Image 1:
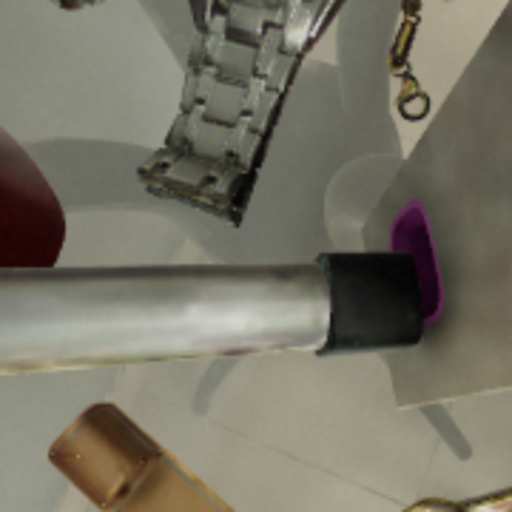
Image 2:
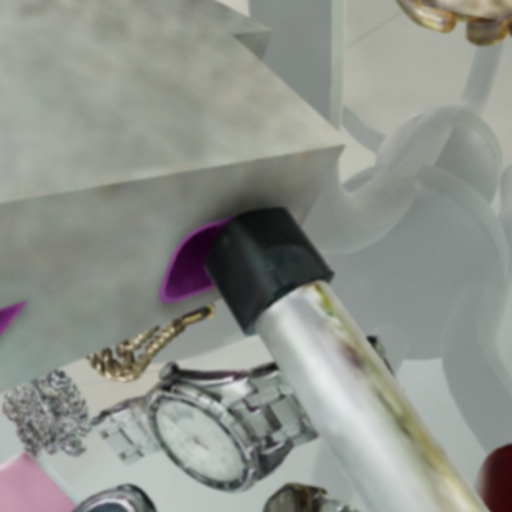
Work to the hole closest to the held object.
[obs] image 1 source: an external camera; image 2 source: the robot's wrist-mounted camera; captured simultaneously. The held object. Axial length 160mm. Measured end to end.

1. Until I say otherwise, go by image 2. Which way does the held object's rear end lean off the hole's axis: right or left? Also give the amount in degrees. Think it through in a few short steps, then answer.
Leading end at (244, 235)
30 mm back along its center line: (351, 397)
If it were straight, that would be at (372, 381)
The difference has a component of 26.2 px left
At about 7.24 px/mm, that's 26.2 / 7.24 = 3.6 mm
Its rear end leans asin(3.6 / 30) = 7° that way, so its leading end points right
Answer: left, 7°
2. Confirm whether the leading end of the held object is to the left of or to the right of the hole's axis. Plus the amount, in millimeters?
right, 6.5 mm
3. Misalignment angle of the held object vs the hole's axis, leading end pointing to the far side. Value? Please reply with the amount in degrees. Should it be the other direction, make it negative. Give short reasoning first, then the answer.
If it were straight, the held object would be seen about 63° from end-on
It's seen about 62° from end-on
Its rear end leans 63 - 62 = 1° to the near side, so its leading end points to the far side
Answer: 1
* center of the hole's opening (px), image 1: (413, 266)
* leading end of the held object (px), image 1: (406, 301)
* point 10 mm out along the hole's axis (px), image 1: (349, 274)
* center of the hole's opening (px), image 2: (210, 259)
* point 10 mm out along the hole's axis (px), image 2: (248, 304)
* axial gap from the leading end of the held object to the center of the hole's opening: 0.5 mm
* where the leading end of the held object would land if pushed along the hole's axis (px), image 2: (242, 233)
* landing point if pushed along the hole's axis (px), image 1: (408, 301)
